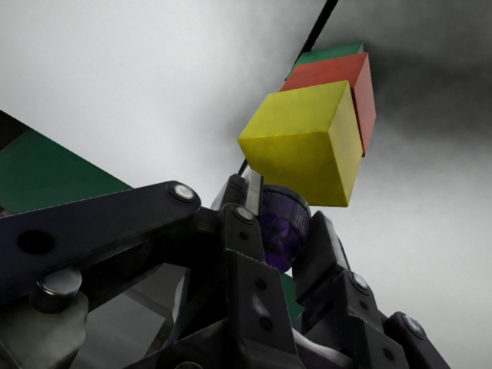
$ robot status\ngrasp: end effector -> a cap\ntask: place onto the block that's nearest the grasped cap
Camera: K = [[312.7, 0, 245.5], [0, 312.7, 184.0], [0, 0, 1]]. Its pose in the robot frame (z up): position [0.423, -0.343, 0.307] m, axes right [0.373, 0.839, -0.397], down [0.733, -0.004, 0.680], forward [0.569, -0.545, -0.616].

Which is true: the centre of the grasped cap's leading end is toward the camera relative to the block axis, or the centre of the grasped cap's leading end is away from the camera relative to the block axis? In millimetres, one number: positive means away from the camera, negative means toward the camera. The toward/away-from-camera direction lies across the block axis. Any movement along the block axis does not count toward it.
-6.2
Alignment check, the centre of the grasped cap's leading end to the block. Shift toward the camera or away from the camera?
Away
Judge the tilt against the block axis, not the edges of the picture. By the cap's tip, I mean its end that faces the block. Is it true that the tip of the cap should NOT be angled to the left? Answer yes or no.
yes
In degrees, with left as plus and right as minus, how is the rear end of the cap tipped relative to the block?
-6°
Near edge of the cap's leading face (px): [286, 186]
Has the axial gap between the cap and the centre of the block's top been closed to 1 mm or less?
No
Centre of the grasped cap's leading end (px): [275, 210]
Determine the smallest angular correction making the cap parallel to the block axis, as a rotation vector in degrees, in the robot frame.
[9, 2, 0]
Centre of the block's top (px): [292, 174]
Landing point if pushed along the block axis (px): [295, 166]
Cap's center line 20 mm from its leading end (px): [265, 244]
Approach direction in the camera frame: [0.40, -0.68, 0.62]
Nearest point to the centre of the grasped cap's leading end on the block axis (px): [272, 217]
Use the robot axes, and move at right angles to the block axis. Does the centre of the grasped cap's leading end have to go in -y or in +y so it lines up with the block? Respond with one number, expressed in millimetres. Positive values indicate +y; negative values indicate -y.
-3.6
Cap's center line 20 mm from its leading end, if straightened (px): [259, 245]
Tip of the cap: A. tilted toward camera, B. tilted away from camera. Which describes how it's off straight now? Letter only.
B
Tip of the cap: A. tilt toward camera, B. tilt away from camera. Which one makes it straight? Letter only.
A
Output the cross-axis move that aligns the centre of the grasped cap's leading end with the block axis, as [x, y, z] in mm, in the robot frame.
[5.1, -3.6, 0.0]
